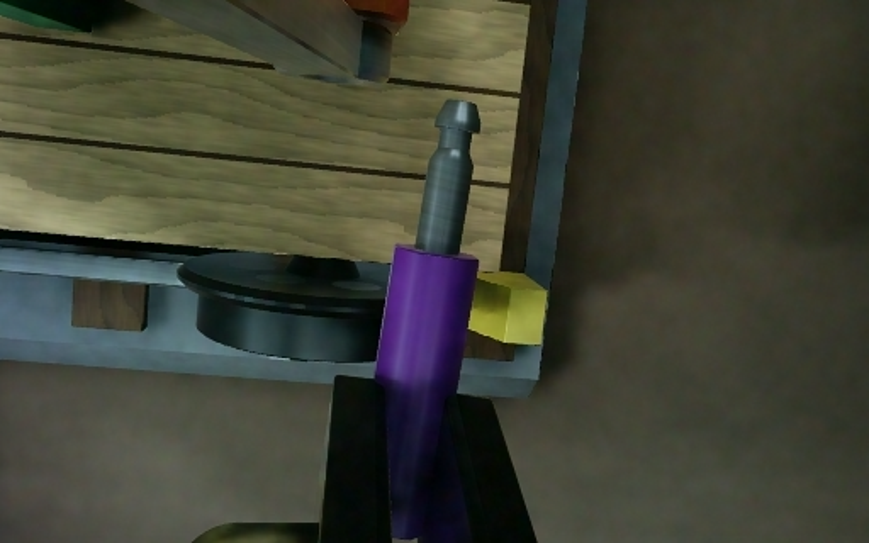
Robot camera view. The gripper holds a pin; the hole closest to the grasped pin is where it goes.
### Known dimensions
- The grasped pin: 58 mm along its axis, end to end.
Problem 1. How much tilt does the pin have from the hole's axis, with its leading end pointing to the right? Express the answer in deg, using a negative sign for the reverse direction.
3
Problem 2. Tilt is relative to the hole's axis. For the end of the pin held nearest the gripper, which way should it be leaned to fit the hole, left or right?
right
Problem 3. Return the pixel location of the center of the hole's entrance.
[330, 78]
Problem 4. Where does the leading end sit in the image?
[461, 101]
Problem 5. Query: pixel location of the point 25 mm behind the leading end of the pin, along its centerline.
[430, 290]
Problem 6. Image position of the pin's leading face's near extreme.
[463, 100]
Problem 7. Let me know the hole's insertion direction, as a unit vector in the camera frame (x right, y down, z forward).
[0.10, -0.98, -0.16]
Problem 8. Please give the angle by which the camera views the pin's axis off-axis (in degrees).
85
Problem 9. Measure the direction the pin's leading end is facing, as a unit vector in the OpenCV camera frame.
[0.16, -0.98, -0.11]
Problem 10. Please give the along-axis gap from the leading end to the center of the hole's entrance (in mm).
1.2
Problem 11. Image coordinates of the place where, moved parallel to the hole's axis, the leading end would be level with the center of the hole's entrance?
[462, 92]
